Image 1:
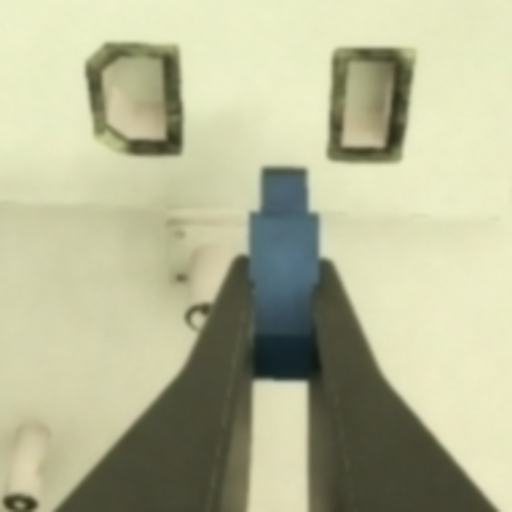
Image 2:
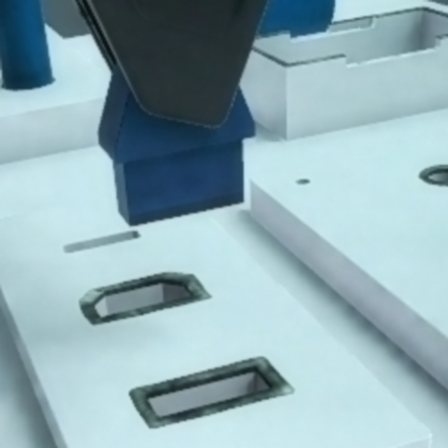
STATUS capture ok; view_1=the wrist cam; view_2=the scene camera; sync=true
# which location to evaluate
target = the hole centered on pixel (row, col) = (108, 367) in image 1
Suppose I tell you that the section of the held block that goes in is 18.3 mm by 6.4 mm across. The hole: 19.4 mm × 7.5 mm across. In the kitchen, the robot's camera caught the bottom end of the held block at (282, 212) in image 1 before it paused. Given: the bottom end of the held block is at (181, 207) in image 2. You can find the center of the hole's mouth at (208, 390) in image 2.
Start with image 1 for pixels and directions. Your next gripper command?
Shift the held block 13 mm right and 3 mm farther from the camera. Then slide it straight in.
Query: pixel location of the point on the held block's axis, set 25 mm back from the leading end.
(282, 352)
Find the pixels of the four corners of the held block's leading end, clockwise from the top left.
(261, 166), (307, 167), (303, 255), (259, 254)
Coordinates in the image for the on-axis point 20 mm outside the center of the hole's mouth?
(371, 199)
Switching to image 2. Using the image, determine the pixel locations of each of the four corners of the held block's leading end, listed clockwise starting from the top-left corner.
(118, 212), (229, 188), (244, 202), (130, 227)
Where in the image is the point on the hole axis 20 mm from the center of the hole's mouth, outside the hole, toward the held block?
(200, 273)
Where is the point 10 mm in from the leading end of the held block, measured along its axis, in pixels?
(176, 140)
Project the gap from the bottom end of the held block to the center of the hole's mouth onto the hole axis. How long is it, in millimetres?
25 mm
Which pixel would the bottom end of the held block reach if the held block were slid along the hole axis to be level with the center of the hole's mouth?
(192, 351)
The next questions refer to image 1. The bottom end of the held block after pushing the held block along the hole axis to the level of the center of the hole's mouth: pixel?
(286, 96)
